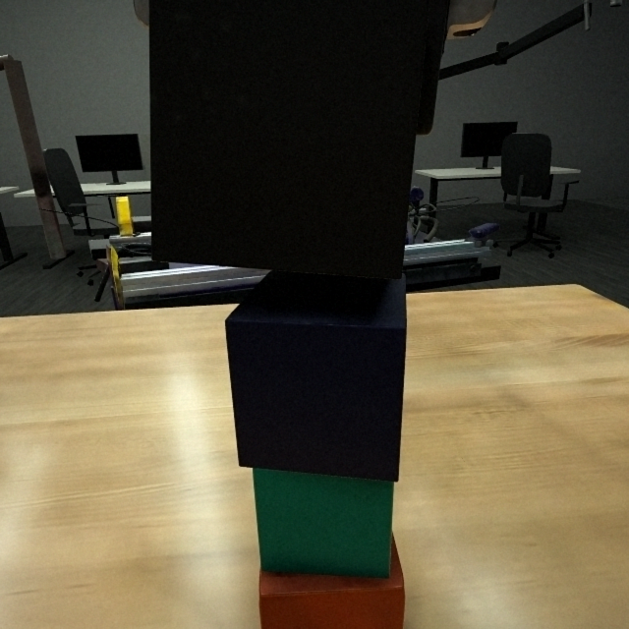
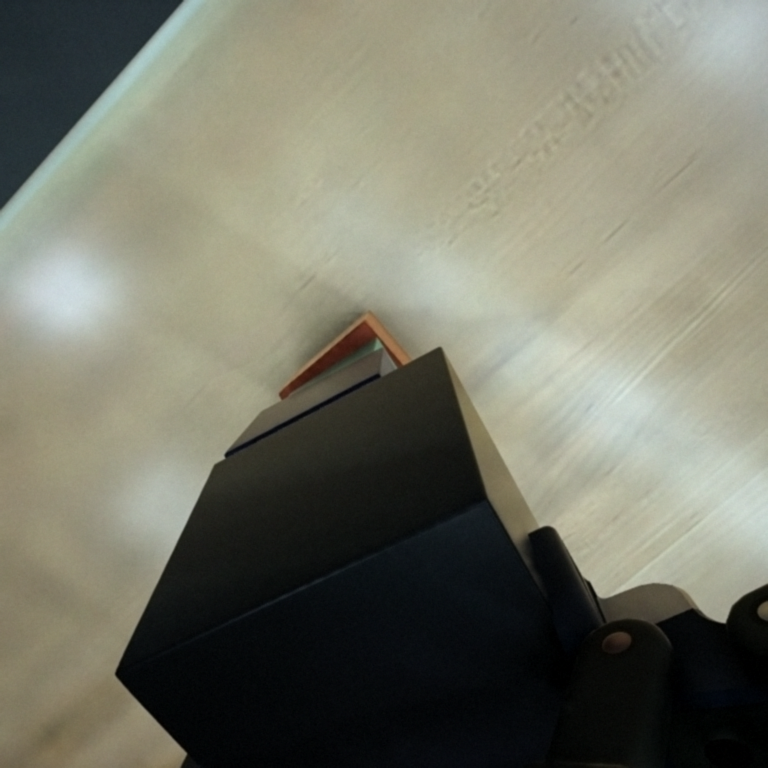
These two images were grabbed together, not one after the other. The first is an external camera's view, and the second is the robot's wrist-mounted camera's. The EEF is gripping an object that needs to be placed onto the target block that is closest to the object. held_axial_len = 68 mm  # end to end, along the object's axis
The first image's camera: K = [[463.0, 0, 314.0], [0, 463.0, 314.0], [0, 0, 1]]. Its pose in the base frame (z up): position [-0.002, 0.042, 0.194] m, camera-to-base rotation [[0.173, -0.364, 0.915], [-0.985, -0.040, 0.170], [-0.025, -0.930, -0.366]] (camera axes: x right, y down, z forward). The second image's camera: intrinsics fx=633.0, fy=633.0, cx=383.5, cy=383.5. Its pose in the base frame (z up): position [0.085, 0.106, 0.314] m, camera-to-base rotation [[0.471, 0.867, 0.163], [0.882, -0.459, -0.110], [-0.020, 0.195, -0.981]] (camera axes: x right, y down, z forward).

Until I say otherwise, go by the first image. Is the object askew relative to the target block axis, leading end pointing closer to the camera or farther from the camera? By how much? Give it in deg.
Closer, 9°
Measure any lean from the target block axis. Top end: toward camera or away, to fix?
toward
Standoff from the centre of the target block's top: 8.7 mm
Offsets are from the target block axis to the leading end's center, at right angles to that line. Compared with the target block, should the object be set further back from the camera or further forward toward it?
Further forward
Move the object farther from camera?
No
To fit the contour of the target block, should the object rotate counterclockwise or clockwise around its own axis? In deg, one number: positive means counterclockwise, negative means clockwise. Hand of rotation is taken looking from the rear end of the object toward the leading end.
-1
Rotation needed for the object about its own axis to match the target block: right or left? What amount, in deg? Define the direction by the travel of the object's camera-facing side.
Left, 1°
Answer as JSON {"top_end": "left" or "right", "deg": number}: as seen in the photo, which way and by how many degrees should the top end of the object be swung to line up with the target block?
{"top_end": "left", "deg": 5}
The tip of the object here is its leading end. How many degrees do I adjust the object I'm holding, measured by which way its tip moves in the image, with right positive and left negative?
5°
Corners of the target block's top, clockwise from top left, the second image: (220, 454), (379, 371), (463, 525), (308, 600)
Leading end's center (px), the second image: (386, 504)
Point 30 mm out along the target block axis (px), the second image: (332, 536)
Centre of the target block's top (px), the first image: (325, 293)
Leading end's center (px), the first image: (296, 260)
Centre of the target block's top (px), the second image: (343, 490)
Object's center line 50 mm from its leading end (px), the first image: (304, 93)
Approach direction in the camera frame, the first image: [0.03, 0.93, 0.37]
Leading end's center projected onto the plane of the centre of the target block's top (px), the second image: (386, 492)
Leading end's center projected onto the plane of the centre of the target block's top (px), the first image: (297, 285)
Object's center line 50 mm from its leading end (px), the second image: (391, 646)
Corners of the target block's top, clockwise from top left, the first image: (269, 269), (406, 272), (408, 327), (221, 319)
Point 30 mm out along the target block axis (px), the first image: (324, 195)
